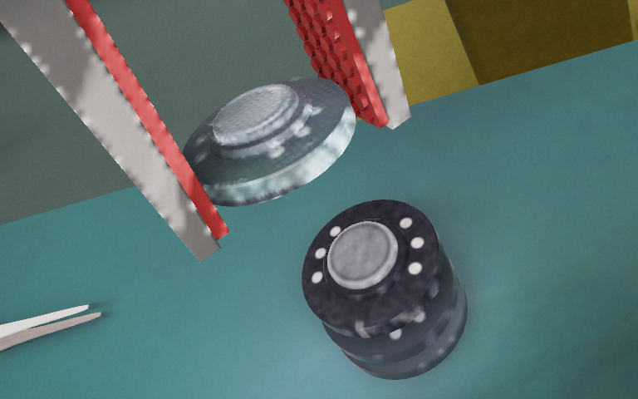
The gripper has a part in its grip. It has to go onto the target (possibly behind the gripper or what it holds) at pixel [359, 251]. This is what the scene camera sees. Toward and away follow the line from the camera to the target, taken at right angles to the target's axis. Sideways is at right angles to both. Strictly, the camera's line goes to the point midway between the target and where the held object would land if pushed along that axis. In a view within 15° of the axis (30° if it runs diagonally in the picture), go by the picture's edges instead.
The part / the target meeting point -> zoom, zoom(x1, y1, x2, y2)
zoom(100, 0, 450, 350)
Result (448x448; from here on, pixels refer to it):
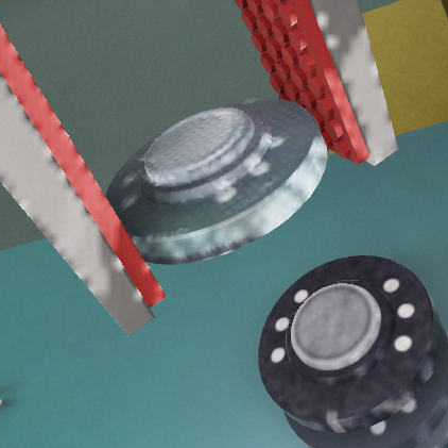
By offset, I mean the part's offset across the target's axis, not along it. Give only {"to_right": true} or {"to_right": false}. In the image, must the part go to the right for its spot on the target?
{"to_right": true}
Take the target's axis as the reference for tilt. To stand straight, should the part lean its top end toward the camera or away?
toward
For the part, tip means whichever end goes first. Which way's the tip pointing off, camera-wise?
Toward the camera.
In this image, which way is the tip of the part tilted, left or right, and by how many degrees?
Left, 11.1 degrees
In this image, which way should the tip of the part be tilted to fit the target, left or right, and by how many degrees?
Right, 11.1 degrees
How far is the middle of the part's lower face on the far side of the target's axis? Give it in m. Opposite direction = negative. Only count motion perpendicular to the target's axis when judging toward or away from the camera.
0.0041
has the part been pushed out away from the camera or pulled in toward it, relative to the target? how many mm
pushed out away from the camera, 4.1 mm
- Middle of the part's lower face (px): x=220, y=189
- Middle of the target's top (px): x=332, y=322
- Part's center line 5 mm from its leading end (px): x=208, y=163
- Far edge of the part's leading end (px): x=184, y=149
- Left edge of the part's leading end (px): x=119, y=245
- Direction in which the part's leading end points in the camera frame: [0.35, 0.74, 0.57]
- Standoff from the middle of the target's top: 0.0394 m
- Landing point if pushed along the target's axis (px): x=318, y=310
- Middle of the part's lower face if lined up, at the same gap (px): x=234, y=200
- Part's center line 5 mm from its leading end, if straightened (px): x=205, y=170
